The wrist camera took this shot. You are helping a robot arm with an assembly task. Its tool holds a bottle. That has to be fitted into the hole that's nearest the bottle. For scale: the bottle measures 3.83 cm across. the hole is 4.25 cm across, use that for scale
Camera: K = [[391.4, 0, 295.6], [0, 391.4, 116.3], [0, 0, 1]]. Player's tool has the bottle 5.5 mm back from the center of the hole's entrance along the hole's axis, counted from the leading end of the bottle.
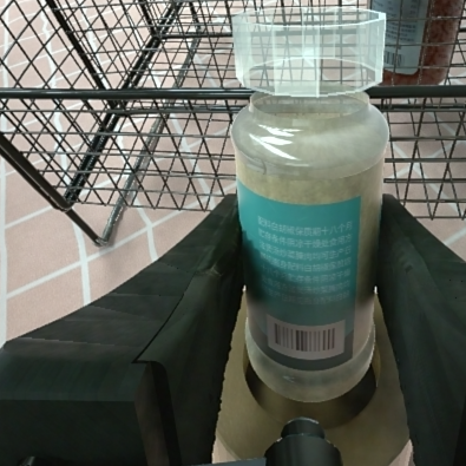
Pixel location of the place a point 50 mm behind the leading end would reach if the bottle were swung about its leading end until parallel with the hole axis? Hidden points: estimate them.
(313, 210)
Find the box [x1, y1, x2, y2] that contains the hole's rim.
[242, 296, 380, 429]
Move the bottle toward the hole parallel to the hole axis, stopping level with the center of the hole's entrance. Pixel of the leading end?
(309, 353)
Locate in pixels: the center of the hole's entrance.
(311, 352)
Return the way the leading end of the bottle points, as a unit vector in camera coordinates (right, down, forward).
[0.01, 0.93, 0.37]
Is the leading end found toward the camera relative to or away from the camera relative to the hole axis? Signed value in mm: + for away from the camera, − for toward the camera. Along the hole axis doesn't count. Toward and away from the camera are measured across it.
-0.4
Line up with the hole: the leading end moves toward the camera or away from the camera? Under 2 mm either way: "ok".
ok
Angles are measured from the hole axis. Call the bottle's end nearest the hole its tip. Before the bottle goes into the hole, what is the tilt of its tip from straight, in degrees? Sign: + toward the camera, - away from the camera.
+3.1°
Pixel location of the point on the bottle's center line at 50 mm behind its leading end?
(309, 203)
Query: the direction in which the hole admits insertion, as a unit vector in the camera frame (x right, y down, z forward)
[0.00, 0.91, 0.42]
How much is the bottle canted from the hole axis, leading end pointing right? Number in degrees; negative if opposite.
1.3
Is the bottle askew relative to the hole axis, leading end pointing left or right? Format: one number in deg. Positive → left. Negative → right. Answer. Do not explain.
-1.3
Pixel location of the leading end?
(309, 341)
